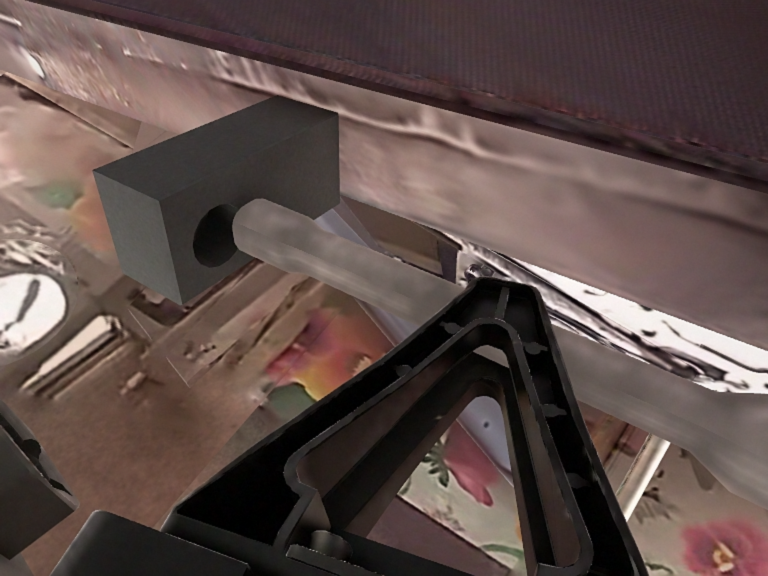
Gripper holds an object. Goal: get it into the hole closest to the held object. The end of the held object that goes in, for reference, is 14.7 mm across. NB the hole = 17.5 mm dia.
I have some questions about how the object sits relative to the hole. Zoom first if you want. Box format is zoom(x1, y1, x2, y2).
zoom(120, 60, 440, 380)
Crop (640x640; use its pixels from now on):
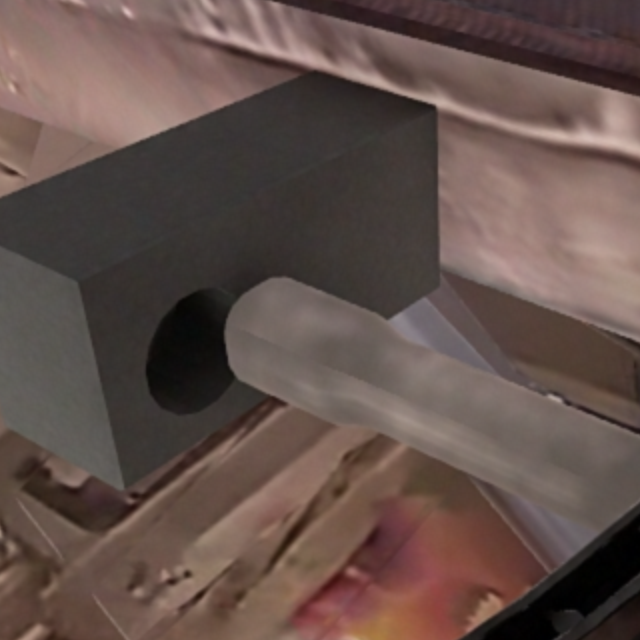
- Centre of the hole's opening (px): (199, 352)
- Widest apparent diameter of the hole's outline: 134 px
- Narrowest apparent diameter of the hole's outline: 92 px
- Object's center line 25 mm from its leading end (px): (400, 389)
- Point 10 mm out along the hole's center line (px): (254, 378)
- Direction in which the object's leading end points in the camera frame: [-0.82, -0.36, 0.43]
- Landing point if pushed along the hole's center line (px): (228, 313)

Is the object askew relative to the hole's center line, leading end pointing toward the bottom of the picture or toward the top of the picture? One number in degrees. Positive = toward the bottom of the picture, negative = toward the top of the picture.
0

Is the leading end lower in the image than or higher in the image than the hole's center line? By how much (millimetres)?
6.3 mm higher

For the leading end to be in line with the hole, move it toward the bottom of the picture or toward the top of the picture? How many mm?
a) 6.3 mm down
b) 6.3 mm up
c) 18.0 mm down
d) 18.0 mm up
a

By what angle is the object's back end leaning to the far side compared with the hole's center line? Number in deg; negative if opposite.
0

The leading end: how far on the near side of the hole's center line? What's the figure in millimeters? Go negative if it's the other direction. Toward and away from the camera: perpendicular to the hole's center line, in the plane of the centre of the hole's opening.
-2.0

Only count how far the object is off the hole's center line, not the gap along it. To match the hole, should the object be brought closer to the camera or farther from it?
Closer
